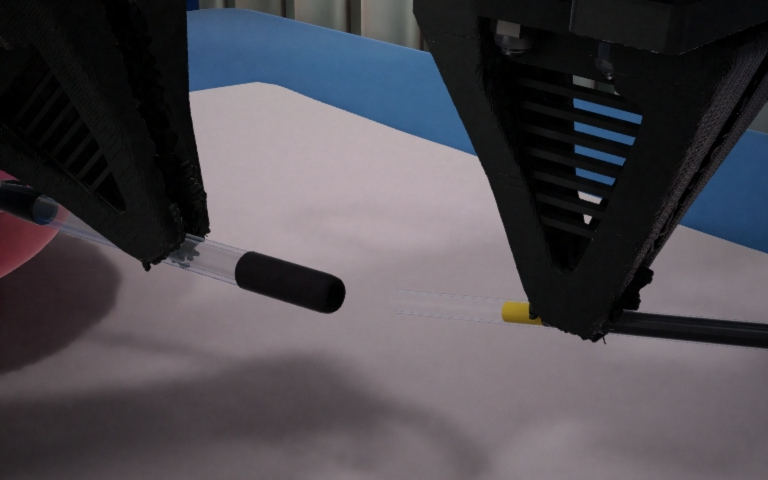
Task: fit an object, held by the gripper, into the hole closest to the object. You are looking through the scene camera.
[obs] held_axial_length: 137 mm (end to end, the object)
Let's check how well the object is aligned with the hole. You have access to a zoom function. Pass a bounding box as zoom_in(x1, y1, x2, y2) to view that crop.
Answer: zoom_in(290, 200, 510, 420)
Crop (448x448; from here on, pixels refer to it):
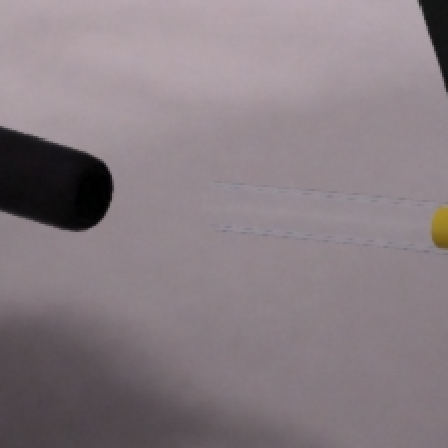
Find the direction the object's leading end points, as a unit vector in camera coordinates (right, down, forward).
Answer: [-0.80, -0.05, 0.59]
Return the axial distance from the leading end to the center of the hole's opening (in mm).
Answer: 12 mm
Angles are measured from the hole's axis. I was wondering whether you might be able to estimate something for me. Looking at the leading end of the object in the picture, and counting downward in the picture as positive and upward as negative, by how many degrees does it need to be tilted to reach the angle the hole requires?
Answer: -10.7°
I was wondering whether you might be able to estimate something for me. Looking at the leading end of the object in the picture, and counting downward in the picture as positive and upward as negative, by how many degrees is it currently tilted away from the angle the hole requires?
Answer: +10.7°
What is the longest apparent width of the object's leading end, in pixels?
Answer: 48 px
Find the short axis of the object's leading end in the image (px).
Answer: 28 px
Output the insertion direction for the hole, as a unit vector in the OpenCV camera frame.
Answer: [-0.79, -0.25, 0.55]
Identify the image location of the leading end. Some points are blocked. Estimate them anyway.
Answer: (213, 205)
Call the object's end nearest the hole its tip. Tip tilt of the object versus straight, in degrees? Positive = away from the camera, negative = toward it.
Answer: +4.1°
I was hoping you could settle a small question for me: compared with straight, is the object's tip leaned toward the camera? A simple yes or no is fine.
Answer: No
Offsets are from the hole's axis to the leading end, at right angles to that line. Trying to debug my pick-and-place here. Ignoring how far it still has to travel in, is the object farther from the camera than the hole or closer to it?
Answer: Farther
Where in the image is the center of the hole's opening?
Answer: (90, 195)
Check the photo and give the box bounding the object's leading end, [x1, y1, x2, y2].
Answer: [198, 181, 227, 229]
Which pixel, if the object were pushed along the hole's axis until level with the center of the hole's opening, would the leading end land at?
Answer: (133, 178)
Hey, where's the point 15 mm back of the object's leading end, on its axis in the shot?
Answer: (320, 215)
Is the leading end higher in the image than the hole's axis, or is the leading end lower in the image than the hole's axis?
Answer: higher
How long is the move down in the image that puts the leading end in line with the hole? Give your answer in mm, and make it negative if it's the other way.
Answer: 3
